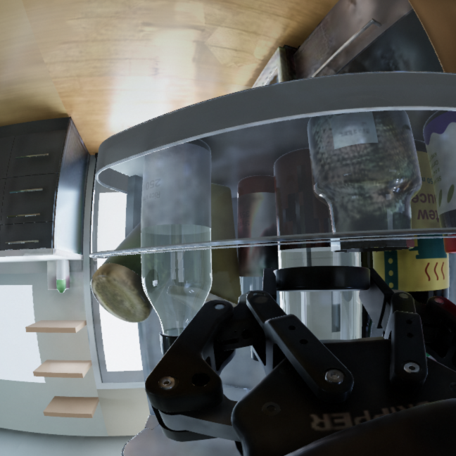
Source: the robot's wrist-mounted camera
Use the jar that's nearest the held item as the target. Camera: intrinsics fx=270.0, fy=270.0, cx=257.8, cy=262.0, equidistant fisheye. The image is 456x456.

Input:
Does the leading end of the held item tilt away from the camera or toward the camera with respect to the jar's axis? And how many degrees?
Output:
Away, 6 degrees
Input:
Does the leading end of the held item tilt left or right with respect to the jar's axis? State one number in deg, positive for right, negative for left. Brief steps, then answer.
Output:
Leading end at (321, 270)
10 mm back along its center line: (321, 287)
If it were straight, that would be at (321, 287)
The difference has a component of 0.1 px right
At about 1.64 px/mm, that's 0.1 / 1.64 = 0.1 mm
Its tail end leans asin(0.1 / 10) = 1° that way, so its leading end points left
Final answer: -1
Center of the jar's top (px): (372, 250)
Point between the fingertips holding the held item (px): (317, 279)
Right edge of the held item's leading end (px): (369, 269)
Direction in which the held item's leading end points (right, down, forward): [0.01, -0.99, 0.12]
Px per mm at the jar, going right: 1.6
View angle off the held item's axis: 85 degrees
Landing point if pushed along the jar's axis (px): (320, 251)
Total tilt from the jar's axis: 6 degrees
